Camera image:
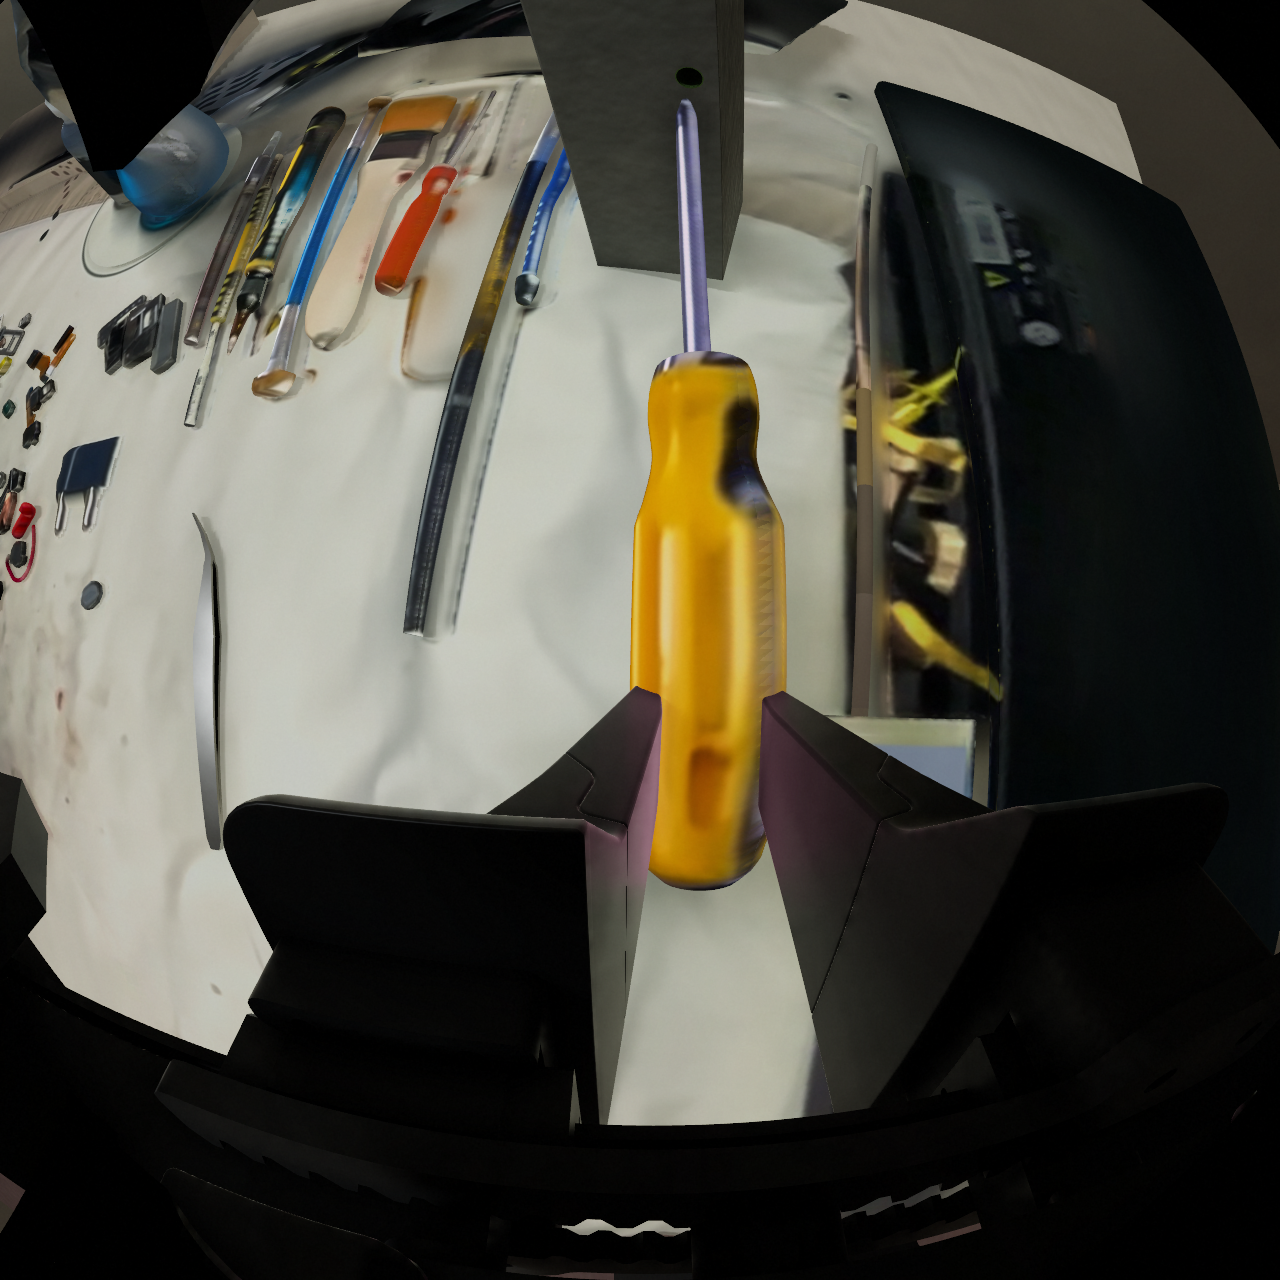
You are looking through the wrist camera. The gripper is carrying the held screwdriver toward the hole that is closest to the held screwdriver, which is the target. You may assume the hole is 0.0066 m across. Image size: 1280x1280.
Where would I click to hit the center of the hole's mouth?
(689, 77)
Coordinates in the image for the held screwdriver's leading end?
(685, 101)
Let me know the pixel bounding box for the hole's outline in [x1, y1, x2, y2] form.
[676, 67, 702, 87]
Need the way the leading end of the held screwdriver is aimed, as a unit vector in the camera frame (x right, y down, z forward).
[0.00, -1.00, 0.00]
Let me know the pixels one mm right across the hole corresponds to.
4.0
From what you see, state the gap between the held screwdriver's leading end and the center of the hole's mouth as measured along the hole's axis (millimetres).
5.3 mm
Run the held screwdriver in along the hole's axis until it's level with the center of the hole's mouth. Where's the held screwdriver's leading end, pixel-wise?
(689, 91)
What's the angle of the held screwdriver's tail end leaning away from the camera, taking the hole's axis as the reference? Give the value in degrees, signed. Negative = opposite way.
2
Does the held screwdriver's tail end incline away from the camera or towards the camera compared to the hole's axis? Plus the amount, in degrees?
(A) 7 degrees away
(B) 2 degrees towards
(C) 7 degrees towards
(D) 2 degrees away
D
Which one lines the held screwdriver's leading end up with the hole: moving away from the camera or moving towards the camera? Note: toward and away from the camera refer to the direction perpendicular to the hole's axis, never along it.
Towards
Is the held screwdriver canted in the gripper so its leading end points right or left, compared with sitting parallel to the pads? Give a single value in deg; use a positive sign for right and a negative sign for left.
-1
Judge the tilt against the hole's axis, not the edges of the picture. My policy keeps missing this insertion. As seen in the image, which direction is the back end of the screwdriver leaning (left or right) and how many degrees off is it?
Right, 14 degrees
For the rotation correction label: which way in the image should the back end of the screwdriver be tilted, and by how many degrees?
Left, 14°
